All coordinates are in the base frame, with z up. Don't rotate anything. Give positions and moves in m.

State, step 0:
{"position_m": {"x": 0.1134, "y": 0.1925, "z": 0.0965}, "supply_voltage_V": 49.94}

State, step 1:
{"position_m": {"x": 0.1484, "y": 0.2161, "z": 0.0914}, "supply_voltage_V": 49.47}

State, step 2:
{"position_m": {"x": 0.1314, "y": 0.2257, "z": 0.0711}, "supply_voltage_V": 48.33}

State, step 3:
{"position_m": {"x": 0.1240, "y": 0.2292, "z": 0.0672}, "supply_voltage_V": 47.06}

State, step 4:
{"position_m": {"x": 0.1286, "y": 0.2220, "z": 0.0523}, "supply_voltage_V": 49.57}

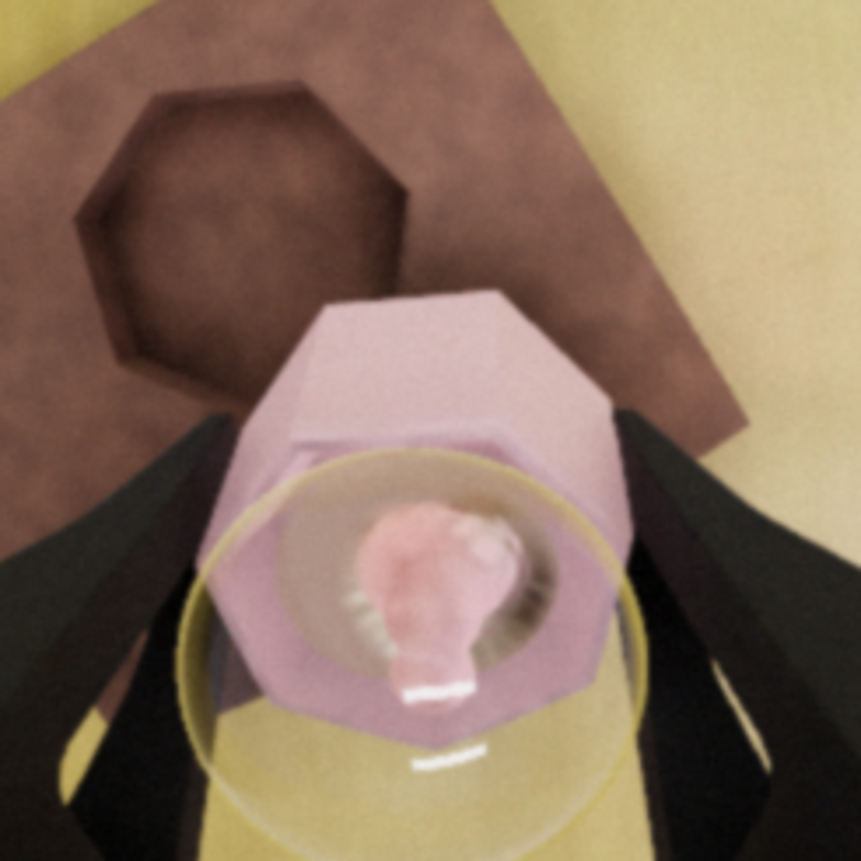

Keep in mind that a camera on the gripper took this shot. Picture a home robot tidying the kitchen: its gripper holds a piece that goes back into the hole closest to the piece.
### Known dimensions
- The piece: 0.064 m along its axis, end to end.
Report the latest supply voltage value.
49.57 V
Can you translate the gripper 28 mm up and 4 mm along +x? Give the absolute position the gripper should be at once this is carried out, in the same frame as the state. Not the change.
{"x": 0.1326, "y": 0.2220, "z": 0.0803}
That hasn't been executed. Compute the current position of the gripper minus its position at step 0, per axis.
{"x": 0.0152, "y": 0.0295, "z": -0.0442}
